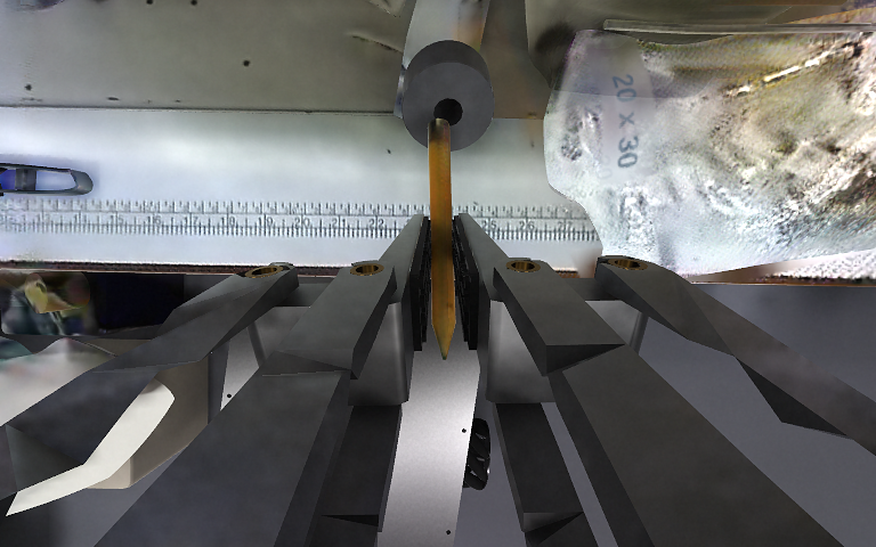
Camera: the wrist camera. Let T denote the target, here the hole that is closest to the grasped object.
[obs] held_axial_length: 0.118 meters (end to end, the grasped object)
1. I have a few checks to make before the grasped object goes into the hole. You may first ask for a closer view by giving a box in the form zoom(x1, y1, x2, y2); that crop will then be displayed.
zoom(370, 70, 510, 210)
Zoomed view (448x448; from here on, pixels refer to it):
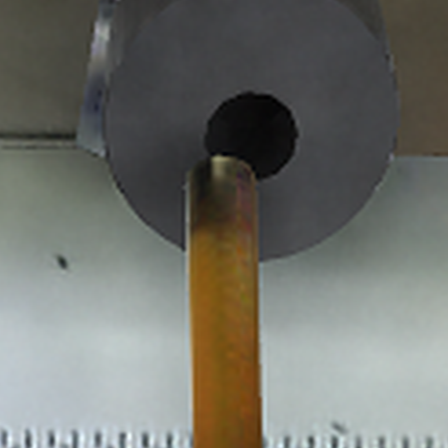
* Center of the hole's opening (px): (251, 139)
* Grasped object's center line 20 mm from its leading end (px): (223, 283)
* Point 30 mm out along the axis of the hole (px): (258, 258)
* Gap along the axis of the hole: 0.0087 m
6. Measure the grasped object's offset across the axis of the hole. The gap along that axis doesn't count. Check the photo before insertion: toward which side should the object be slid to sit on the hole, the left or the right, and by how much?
The right, 5.4 mm
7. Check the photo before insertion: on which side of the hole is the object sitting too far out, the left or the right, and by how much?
The left, 5.4 mm
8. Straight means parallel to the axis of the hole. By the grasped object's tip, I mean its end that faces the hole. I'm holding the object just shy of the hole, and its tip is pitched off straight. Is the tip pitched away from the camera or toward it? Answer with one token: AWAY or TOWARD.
TOWARD
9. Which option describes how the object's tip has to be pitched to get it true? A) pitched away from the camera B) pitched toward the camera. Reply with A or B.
A
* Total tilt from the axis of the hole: 16 degrees
